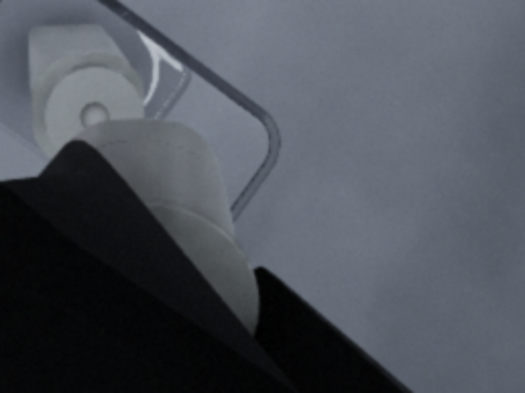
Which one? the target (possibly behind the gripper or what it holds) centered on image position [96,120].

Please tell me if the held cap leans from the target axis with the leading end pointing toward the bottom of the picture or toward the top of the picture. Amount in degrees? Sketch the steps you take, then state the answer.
Leading end at [137, 194]
10 mm back along its center line: [138, 234]
If it were straight, that would be at [148, 216]
The difference has a component of 17.7 px toward the bottom of the picture
At about 7.86 px/mm, that's 17.7 / 7.86 = 2.3 mm
Its rear end leans asin(2.3 / 10) = 13° that way, so its leading end points toward the top of the picture
=> up, 13°
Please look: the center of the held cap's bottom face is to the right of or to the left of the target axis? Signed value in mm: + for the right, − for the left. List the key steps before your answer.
Leading end at [137, 194], target at [96, 120]
Gap along the axis ≈ 56.4 mm
Pushed straight on, it lands at [96, 111]
Its miss has a component of 0.7 px to the right
Scale that way ≈ 5.26 px/mm
Offset = 0.7 / 5.26 = 0.1 mm
=> +0.1
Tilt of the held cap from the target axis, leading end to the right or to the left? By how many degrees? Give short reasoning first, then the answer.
Leading end at [137, 194]
10 mm back along its center line: [138, 234]
If it were straight, that would be at [148, 216]
The difference has a component of 9.7 px to the left
At about 7.85 px/mm, that's 9.7 / 7.85 = 1.2 mm
Its rear end leans asin(1.2 / 10) = 7° that way, so its leading end points to the right
=> right, 7°
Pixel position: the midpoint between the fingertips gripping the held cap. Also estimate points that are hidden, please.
[143, 244]
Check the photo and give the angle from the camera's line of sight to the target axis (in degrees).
13°
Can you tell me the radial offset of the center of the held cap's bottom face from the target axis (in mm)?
1.6 mm
